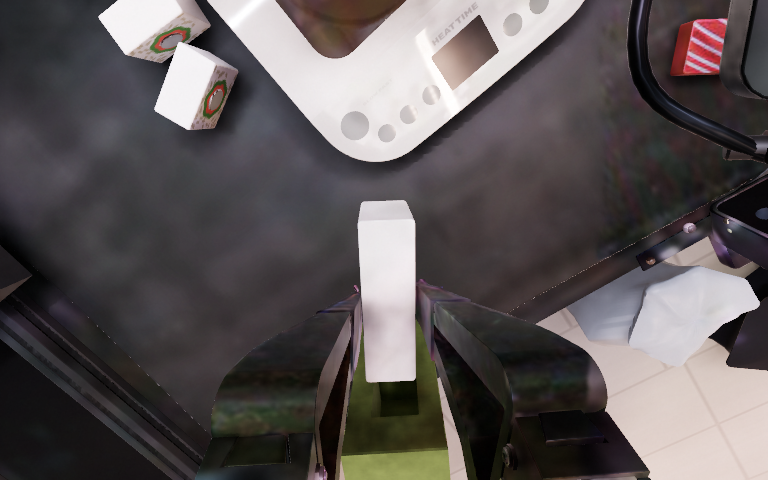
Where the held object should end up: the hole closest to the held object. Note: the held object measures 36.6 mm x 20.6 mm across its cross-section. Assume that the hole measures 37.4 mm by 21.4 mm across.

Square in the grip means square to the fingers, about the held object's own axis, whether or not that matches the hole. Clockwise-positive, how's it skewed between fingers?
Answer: +2°
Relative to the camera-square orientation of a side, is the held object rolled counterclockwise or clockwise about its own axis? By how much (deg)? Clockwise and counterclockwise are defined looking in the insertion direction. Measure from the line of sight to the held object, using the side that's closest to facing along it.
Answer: Counterclockwise, 1°
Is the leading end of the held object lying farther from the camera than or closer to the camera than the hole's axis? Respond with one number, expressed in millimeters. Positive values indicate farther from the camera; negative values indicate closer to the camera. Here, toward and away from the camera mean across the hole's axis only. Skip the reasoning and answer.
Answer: -5
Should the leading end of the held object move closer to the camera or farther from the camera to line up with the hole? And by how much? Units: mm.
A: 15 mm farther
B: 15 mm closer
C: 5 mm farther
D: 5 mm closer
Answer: C
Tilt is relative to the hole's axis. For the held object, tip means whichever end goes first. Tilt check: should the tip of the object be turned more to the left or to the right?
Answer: right
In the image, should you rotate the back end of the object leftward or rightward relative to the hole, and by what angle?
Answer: Leftward, 5°
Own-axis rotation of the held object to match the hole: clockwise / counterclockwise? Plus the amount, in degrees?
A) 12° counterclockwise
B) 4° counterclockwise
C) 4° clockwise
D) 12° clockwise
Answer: C
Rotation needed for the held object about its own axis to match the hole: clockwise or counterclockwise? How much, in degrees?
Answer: Clockwise, 4°
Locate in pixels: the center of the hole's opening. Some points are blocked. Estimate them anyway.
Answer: [395, 386]
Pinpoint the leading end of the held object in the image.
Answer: [389, 355]
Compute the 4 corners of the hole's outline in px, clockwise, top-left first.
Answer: [375, 363], [414, 360], [418, 414], [370, 417]
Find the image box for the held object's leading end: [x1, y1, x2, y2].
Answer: [365, 333, 416, 383]
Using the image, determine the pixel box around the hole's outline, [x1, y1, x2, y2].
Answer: [370, 360, 418, 417]
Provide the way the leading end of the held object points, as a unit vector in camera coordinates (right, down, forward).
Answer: [0.03, 0.96, 0.29]
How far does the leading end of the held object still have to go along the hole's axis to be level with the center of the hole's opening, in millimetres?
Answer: 22 mm
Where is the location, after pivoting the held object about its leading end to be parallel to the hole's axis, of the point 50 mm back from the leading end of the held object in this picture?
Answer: [375, 254]
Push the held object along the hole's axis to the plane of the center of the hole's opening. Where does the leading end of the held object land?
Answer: [394, 394]
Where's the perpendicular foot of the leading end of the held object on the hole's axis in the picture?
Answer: [390, 348]
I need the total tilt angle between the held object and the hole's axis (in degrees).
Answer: 5°
